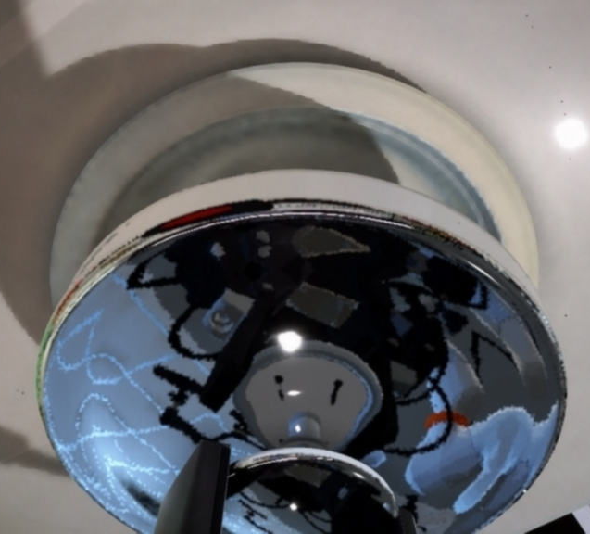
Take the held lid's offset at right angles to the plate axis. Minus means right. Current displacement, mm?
-1.2 mm

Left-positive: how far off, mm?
-1.2 mm

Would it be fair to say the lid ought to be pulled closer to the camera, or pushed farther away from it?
pulled

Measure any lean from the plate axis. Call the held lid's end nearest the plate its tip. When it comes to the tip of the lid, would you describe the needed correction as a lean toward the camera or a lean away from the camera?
Away

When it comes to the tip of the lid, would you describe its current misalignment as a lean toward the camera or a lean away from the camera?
Toward

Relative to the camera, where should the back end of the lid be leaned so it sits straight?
Toward the camera

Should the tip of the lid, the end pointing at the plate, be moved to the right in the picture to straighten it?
No

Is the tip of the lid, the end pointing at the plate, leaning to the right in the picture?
Yes
